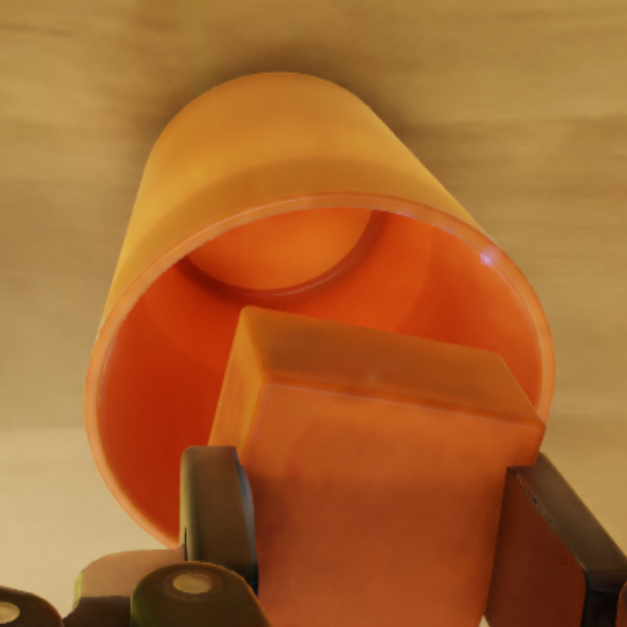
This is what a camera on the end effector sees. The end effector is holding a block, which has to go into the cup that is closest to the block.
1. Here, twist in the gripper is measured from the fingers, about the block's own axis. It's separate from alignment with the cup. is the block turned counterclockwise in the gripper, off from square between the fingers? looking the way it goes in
no

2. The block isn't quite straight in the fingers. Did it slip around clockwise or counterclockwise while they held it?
It slipped around clockwise, 10 degrees.

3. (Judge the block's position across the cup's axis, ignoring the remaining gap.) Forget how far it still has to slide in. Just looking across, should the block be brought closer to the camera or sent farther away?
farther away

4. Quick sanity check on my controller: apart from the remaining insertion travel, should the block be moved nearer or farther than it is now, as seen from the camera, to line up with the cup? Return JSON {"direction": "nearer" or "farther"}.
{"direction": "farther"}

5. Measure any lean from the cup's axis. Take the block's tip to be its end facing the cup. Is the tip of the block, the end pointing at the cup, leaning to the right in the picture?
No

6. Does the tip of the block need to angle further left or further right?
Further right

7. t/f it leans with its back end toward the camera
true
